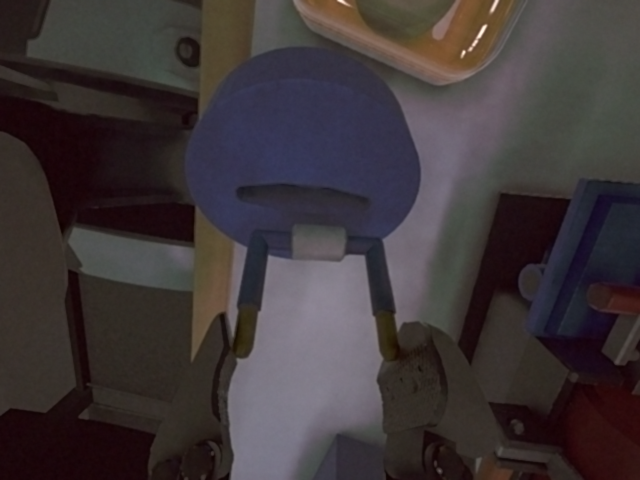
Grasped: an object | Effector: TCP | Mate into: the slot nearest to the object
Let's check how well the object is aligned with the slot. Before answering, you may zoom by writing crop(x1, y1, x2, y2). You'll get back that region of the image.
crop(170, 130, 410, 370)
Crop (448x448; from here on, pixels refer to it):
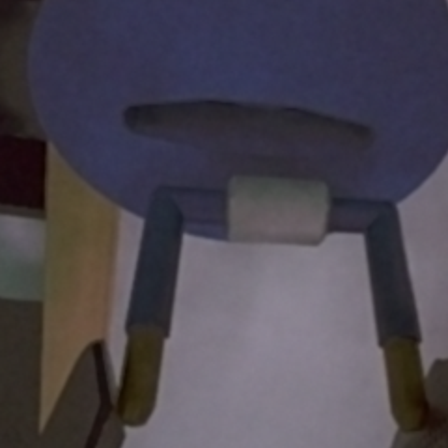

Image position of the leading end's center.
[276, 185]

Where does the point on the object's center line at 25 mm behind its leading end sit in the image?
[276, 258]

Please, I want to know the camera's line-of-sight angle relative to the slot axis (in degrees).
44°

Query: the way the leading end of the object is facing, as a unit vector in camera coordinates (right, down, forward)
[-0.01, -0.79, 0.61]

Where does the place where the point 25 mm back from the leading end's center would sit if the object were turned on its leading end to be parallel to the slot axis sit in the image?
[275, 258]

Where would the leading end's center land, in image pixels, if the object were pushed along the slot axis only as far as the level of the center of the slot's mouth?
[276, 158]

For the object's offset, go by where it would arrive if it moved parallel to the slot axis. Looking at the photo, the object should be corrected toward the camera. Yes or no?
Yes

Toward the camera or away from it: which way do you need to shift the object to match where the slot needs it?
Toward
